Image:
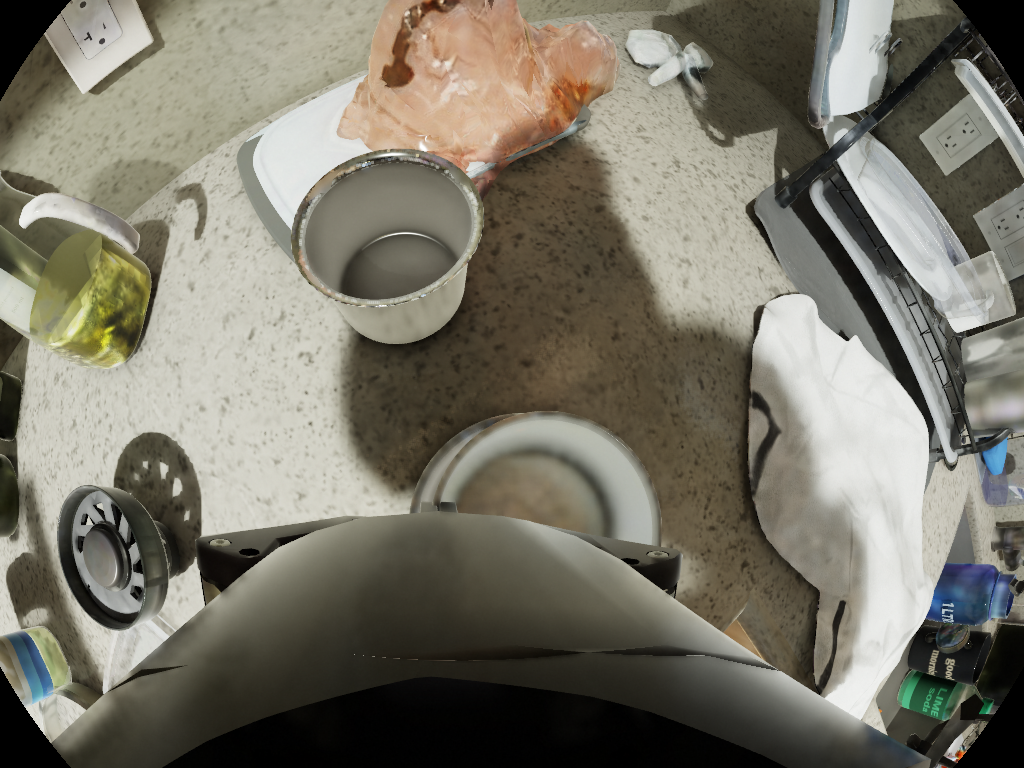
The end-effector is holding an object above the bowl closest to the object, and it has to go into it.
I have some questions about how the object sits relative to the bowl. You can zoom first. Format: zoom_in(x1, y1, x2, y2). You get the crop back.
zoom_in(360, 330, 710, 680)
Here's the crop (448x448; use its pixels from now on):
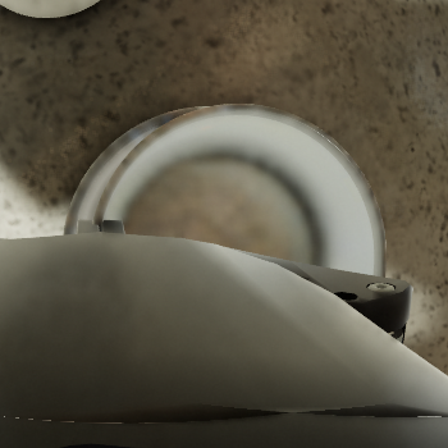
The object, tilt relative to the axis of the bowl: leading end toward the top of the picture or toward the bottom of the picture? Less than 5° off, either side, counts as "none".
Down
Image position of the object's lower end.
[218, 257]
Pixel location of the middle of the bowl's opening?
[214, 254]
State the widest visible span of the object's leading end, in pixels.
210 px
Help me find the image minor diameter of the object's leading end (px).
205 px
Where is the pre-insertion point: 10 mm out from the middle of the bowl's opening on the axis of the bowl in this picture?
[218, 257]
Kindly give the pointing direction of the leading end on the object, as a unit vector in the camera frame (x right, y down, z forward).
[-0.24, 0.34, 0.91]
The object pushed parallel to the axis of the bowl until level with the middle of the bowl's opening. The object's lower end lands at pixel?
[213, 254]
